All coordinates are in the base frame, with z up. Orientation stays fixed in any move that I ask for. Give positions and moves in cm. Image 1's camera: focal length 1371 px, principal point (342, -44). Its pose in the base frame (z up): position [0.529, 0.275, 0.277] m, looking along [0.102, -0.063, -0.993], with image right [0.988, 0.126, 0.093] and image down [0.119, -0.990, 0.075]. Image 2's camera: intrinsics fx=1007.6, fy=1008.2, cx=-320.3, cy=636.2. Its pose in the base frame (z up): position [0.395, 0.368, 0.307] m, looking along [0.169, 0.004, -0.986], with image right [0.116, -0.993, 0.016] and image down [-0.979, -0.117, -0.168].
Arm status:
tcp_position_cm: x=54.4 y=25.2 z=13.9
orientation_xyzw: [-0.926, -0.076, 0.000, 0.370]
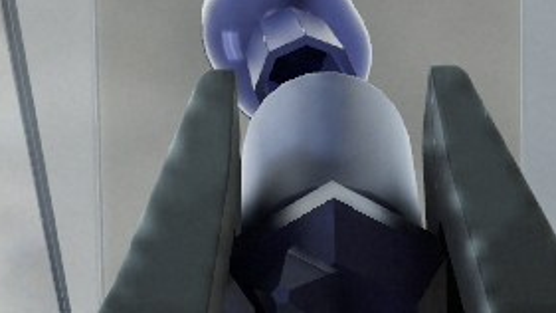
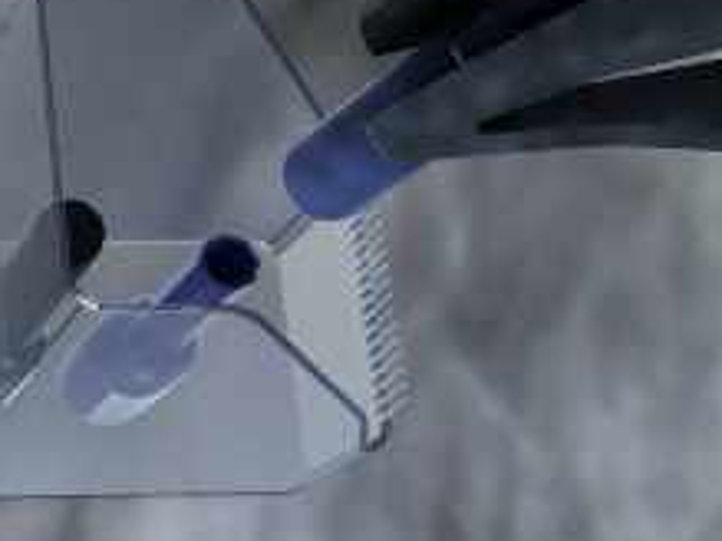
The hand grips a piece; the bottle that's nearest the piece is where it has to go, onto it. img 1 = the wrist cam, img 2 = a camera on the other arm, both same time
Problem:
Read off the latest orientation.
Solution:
[-0.926, -0.076, 0.000, 0.370]
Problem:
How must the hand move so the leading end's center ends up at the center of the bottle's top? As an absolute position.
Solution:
x=54.4 y=25.4 z=10.4
